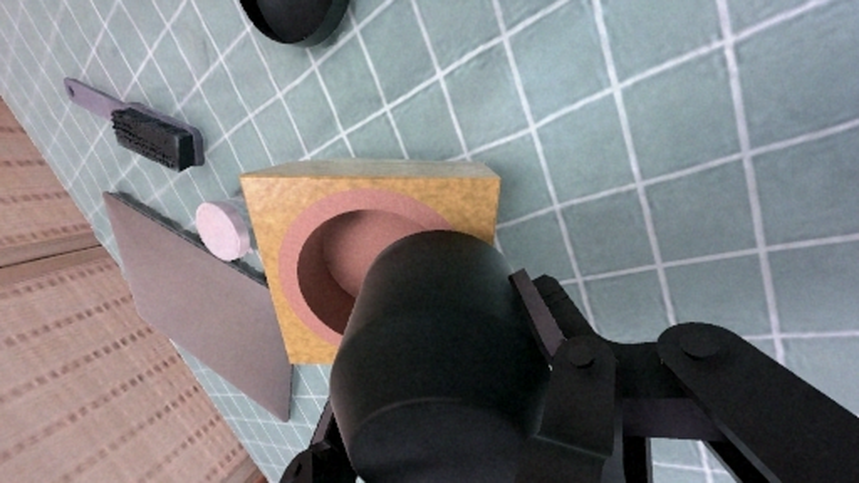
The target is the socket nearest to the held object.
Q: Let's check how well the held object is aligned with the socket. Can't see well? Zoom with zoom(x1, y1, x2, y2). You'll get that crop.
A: zoom(100, 33, 550, 483)
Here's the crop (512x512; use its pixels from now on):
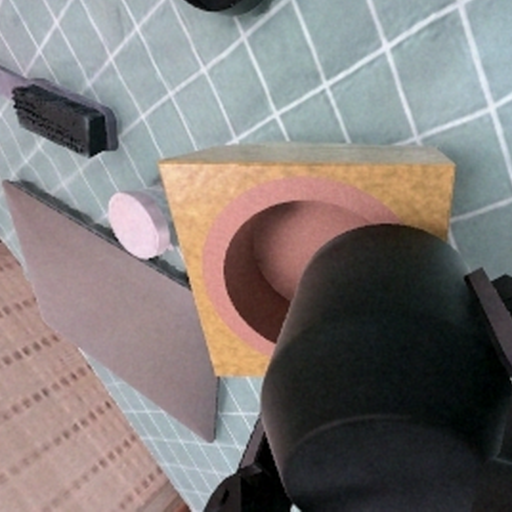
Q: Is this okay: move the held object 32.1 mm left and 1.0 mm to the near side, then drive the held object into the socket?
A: Yes. It's already straight, so go ahead.
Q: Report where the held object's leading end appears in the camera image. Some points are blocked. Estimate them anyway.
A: (386, 307)
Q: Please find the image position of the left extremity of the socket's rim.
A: (223, 271)
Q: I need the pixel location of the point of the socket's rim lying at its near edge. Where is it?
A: (323, 201)
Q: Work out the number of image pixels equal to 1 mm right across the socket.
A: 2.3
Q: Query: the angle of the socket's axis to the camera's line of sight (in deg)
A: 35°
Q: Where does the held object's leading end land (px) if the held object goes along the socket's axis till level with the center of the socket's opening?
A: (386, 300)
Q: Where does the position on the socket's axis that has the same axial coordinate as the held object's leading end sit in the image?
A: (311, 293)
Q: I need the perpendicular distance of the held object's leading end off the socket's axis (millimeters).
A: 32.1 mm
